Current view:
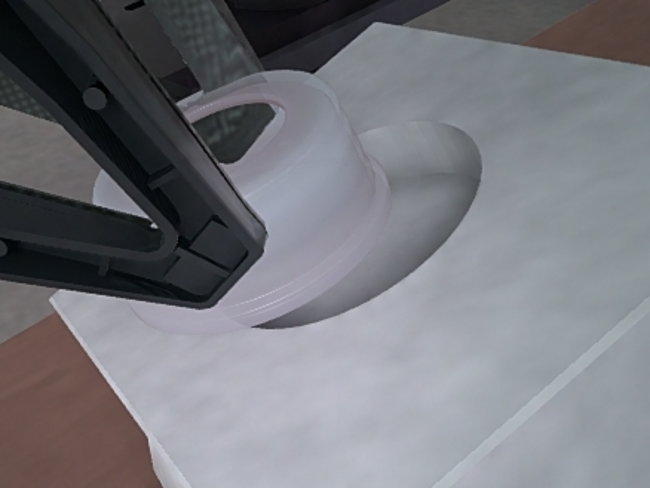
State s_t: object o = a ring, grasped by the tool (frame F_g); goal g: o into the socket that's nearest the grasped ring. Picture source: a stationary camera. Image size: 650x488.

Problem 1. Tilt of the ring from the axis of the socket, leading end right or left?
left

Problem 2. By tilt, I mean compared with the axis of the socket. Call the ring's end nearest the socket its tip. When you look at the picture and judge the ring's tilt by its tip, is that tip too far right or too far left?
The tip is too far left.
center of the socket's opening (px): (338, 219)
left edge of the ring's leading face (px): (129, 303)
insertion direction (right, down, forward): [0.53, 0.64, 0.56]
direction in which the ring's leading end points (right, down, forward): [0.39, 0.70, 0.60]
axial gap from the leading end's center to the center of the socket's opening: 5 mm
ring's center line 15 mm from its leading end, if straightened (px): (203, 166)
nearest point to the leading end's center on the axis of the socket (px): (323, 196)
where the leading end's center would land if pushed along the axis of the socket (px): (269, 261)
